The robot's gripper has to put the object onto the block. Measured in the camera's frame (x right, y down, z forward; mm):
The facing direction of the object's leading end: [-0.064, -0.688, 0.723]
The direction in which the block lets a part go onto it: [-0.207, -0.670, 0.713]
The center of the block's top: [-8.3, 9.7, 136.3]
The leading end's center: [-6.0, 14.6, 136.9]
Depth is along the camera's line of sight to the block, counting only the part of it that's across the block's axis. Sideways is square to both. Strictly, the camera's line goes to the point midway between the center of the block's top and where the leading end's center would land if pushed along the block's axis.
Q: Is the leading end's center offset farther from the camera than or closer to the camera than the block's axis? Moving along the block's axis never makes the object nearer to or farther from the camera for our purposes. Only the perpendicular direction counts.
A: Farther
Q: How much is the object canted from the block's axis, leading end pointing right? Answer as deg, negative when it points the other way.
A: 8
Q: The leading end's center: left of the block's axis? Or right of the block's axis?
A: Right
